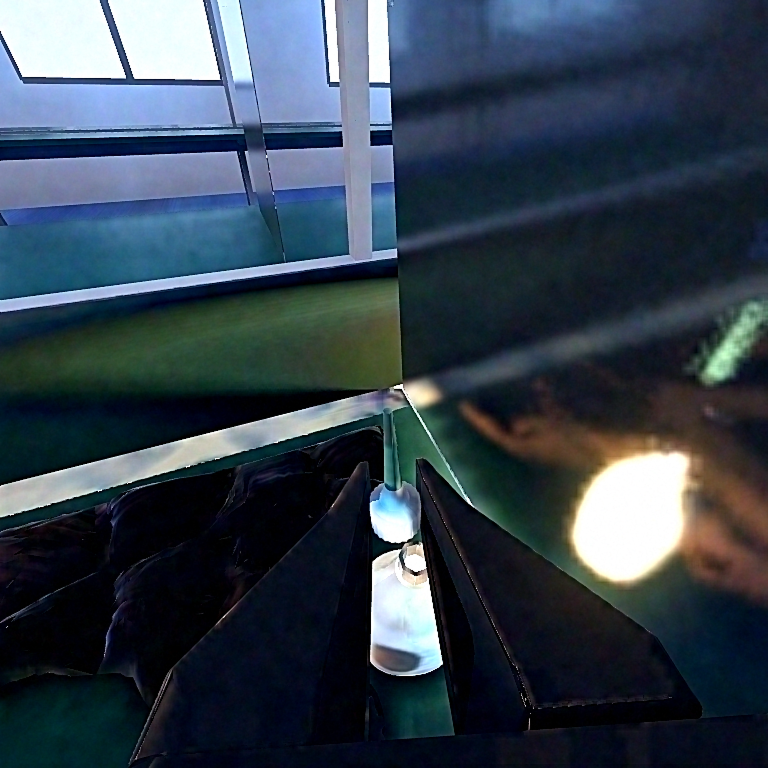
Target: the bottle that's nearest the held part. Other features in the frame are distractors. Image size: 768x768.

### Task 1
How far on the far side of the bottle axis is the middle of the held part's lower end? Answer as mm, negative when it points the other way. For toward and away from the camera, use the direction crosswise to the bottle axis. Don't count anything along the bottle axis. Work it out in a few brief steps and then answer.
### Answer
Lower end at [396, 519], bottle at [416, 557]
Gap along the axis ≈ 20.5 mm
Pushed straight on, it lands at [394, 549]
Its miss has a component of 5.0 px farther from the camera
Scale that way ≈ 2.84 px/mm
Offset = 5.0 / 2.84 = 1.8 mm
Answer: 1.8
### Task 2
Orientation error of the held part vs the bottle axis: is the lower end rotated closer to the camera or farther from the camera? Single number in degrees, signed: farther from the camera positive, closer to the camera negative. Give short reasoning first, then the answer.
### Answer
Lower end at [396, 519]
30 mm back along its center line: [391, 456]
If it were straight, that would be at [398, 458]
The difference has a component of 1.4 px farther from the camera
At about 2.99 px/mm, that's 1.4 / 2.99 = 0.5 mm
Its top leans asin(0.5 / 30) = 1° that way, so its lower end points closer to the camera
Answer: -1
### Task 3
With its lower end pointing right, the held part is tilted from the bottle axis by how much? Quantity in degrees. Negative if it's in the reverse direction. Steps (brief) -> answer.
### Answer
Lower end at [396, 519]
30 mm back along its center line: [391, 456]
If it were straight, that would be at [398, 458]
The difference has a component of 8.0 px left
At about 3.76 px/mm, that's 8.0 / 3.76 = 2.1 mm
Its top leans asin(2.1 / 30) = 4° that way, so its lower end points right
Answer: 4
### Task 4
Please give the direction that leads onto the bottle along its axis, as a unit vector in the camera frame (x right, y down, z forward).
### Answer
[0.00, 0.77, 0.63]
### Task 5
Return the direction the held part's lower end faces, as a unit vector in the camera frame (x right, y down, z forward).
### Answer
[0.06, 0.79, 0.61]
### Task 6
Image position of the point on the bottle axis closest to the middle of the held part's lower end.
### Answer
[420, 527]
